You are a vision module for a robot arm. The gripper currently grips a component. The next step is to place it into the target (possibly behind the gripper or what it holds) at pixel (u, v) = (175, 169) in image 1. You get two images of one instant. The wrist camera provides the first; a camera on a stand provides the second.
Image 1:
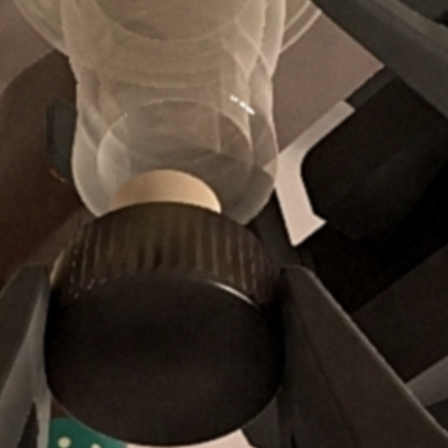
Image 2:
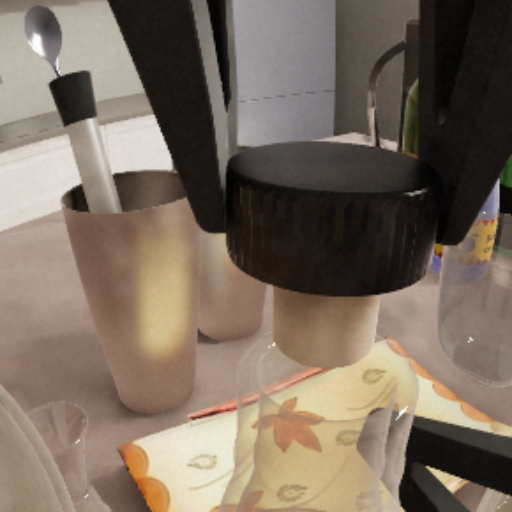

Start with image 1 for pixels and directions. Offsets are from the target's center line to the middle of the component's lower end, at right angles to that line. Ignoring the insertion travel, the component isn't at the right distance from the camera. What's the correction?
Bring it closer to the camera.

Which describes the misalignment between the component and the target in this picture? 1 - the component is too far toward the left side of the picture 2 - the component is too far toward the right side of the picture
1

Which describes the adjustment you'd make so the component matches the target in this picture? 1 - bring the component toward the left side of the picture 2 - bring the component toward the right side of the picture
2

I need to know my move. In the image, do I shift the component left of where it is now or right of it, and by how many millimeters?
Right of it, 2 mm
